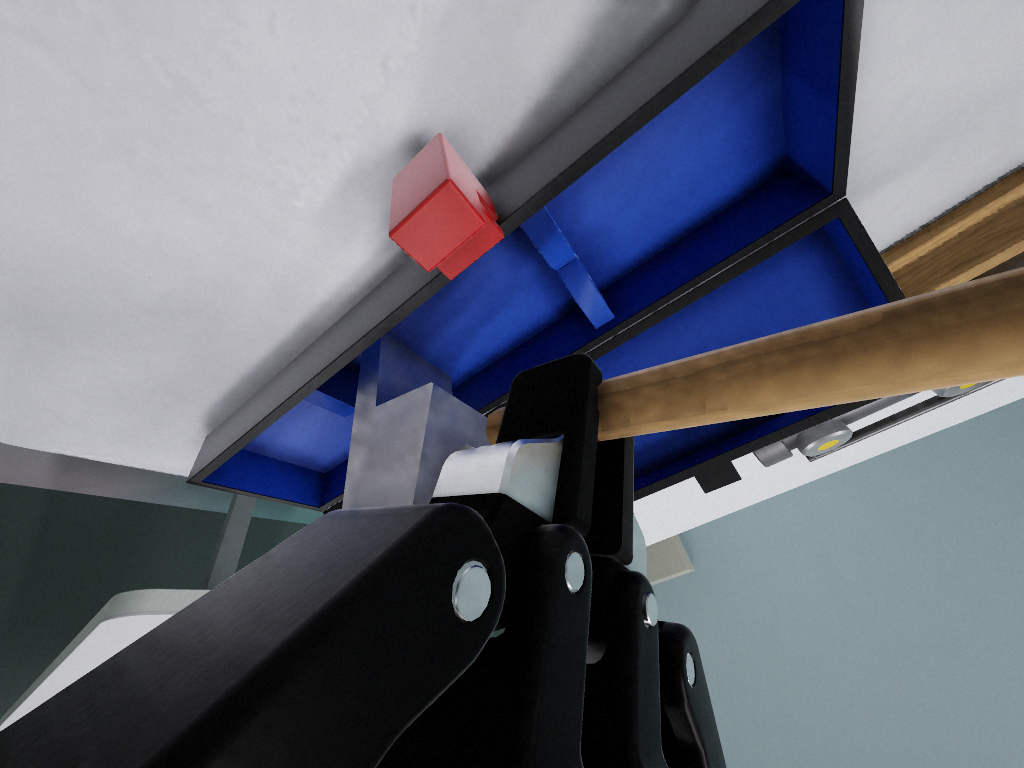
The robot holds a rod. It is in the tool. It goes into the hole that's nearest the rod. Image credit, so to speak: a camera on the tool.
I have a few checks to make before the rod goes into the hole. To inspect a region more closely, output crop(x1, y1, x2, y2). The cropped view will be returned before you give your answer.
crop(380, 380, 550, 550)
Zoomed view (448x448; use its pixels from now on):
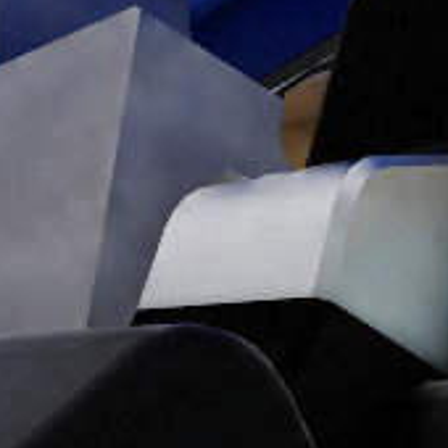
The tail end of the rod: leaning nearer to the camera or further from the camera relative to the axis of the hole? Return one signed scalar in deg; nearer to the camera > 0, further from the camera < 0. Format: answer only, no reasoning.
8
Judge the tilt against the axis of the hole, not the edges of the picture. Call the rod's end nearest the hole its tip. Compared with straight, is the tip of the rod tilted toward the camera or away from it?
The tip is tilted 8° away from the camera.
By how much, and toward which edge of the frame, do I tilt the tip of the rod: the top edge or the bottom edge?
4° toward the bottom edge
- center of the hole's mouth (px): (240, 233)
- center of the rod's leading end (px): (316, 137)
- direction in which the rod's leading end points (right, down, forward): [-0.75, 0.24, 0.61]
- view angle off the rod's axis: 48 degrees
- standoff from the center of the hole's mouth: 12.7 mm
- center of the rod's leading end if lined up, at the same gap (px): (334, 209)
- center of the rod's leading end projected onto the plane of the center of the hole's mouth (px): (224, 165)
